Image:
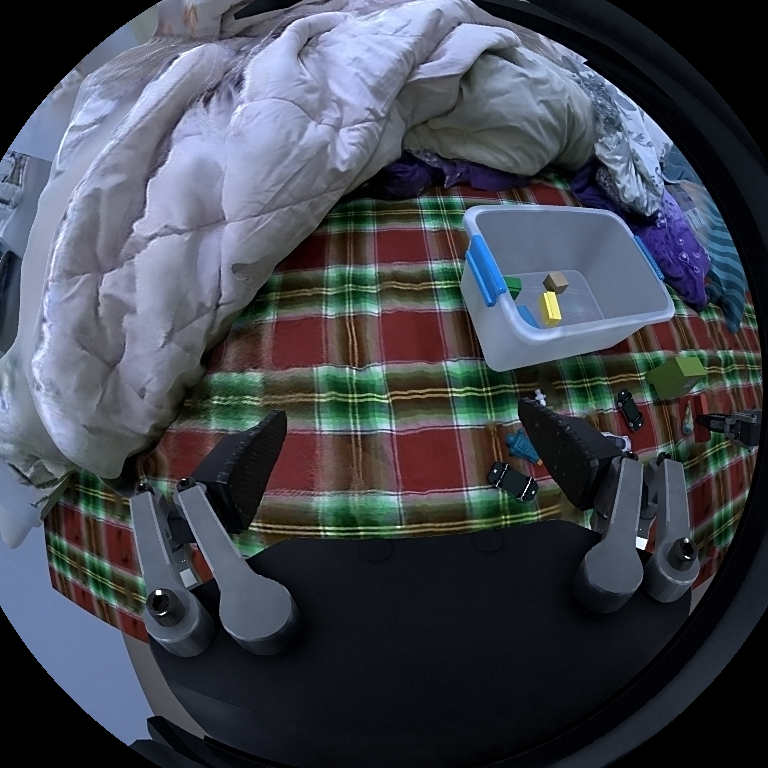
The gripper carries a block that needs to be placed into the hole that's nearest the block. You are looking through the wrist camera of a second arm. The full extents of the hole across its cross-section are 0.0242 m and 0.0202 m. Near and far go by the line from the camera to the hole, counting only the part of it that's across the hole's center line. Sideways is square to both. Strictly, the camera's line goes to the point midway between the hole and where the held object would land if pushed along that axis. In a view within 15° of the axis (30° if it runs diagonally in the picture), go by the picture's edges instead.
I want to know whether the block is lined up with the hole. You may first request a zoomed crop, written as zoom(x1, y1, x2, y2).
zoom(630, 340, 750, 460)
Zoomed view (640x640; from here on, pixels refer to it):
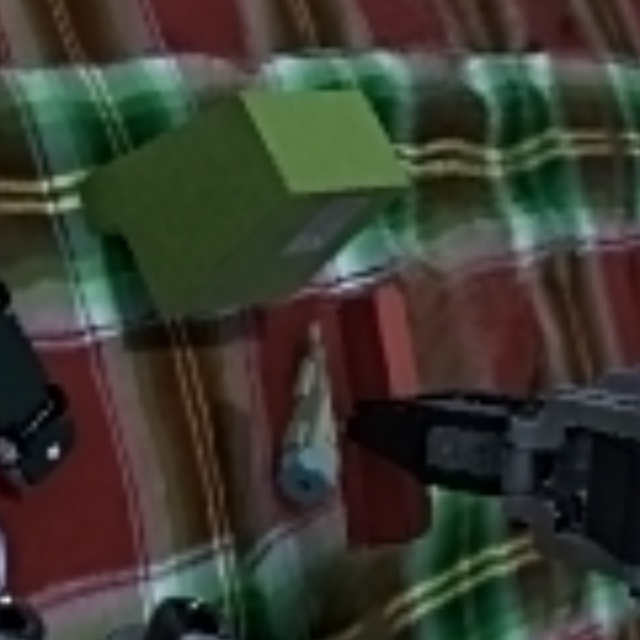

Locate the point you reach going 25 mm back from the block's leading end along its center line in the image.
(374, 387)

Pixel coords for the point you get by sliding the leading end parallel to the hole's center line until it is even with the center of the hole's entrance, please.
(325, 223)

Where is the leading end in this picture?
(359, 295)

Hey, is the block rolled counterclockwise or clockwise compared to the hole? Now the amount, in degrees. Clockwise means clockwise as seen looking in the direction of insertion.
Unclear from this view: probably between 16 degrees clockwise and 17 degrees counterclockwise. A closer look or another angle would help.

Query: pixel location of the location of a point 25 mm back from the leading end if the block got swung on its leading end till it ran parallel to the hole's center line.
(395, 376)

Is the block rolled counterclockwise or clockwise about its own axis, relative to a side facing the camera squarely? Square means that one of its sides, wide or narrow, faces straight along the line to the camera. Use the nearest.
Counterclockwise

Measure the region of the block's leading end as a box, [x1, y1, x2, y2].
[315, 285, 395, 307]

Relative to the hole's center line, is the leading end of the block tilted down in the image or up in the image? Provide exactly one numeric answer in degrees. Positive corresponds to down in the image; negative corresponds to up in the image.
-16

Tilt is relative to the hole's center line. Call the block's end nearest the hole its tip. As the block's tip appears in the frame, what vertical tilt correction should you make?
Tip tilted down

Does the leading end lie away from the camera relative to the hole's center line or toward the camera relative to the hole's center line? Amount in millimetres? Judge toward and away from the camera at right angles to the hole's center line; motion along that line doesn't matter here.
Can't tell exactly from this view: somewhere between 16.0 mm toward and 7.0 mm away. A closer look or another angle would help.

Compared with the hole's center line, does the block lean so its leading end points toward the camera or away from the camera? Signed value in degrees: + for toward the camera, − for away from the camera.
+10

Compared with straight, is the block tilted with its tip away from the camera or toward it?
It's tilted with its tip toward the camera.

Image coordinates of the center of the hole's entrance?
(325, 226)

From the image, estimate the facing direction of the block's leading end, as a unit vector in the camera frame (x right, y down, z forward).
[-0.05, -0.97, 0.25]

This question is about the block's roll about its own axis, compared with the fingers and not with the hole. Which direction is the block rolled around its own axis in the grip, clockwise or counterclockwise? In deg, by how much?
Unclear from this view: probably between 31 degrees clockwise and 2 degrees counterclockwise. A closer look or another angle would help.

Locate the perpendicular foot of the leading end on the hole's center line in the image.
(359, 298)
